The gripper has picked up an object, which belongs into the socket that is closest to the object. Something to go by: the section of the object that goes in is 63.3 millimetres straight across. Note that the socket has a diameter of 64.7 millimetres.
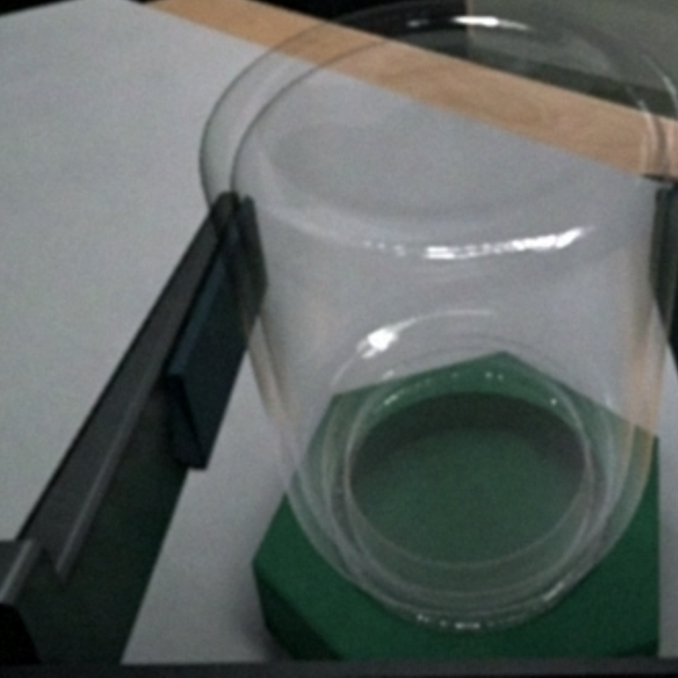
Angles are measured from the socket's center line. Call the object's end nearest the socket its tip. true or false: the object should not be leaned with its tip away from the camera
true
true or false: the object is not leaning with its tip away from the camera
false
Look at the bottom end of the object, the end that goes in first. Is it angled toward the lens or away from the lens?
away
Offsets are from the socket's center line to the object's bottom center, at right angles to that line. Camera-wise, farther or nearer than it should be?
Nearer
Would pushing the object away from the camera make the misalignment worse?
No
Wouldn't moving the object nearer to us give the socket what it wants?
No
